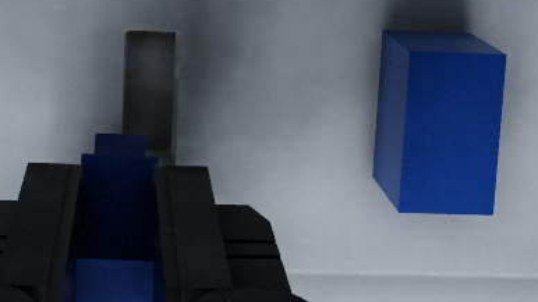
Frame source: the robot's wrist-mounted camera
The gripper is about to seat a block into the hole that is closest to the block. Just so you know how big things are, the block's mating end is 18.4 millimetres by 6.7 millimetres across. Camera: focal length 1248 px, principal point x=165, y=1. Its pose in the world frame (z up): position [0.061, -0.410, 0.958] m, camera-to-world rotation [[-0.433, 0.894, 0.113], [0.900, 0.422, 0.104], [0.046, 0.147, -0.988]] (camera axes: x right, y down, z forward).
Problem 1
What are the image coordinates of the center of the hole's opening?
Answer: x=149, y=101
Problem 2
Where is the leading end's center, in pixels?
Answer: x=117, y=195
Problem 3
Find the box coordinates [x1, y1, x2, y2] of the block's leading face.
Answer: [90, 132, 145, 255]
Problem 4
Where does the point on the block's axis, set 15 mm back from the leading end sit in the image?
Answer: x=115, y=250
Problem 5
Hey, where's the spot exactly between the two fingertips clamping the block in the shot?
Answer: x=115, y=260
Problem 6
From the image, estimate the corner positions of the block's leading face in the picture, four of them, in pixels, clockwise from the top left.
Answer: x=95, y=132, x=145, y=135, x=138, y=255, x=90, y=253
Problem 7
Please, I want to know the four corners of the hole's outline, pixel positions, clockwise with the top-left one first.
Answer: x=123, y=32, x=178, y=33, x=175, y=168, x=122, y=168
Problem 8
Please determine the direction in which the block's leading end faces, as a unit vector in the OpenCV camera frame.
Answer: [-0.02, -0.31, 0.95]
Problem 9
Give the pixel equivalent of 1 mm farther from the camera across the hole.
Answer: 7.1
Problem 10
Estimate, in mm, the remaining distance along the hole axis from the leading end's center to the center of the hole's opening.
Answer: Can't tell exactly from nearly end-on: about 0 to 13 mm. A look from the side would help.
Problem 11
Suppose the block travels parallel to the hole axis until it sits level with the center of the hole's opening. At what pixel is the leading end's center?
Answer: x=117, y=189
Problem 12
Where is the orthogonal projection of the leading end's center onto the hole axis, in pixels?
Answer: x=150, y=105
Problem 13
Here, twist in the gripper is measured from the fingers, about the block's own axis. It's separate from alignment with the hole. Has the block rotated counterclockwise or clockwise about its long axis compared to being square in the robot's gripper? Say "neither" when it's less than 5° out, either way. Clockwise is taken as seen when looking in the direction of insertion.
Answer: neither
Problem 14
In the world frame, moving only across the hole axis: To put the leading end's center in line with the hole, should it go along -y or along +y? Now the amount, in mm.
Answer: 1 mm -y
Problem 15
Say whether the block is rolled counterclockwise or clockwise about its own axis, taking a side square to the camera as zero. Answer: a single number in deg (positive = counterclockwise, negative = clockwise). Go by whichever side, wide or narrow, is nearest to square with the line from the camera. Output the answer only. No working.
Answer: -0.8
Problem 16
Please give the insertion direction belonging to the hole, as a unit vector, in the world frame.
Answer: [0.00, 0.00, -1.00]
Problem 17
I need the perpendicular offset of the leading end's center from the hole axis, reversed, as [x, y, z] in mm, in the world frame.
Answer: [-13.3, -1.3, 0.0]
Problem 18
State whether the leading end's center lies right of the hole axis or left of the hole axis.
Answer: Left
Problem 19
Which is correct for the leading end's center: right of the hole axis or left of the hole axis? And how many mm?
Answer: 5 mm left
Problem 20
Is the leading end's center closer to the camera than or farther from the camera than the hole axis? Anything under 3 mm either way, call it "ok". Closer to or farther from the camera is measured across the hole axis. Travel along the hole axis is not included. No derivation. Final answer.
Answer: Farther
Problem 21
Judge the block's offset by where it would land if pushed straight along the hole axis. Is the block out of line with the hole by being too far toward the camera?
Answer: No
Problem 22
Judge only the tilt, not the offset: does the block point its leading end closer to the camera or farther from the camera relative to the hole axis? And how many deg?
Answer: 9.7° closer
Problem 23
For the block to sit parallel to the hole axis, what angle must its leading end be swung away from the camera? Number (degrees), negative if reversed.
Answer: 9.7
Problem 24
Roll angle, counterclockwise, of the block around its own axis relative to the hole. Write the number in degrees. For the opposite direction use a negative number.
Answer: -1.9
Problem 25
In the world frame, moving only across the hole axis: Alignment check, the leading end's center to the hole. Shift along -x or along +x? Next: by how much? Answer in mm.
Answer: 13 mm -x
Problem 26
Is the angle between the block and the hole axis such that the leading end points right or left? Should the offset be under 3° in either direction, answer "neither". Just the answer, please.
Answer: neither
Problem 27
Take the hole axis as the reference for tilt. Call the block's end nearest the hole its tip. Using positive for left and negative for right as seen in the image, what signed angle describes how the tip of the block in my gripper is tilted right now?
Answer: -2.0°
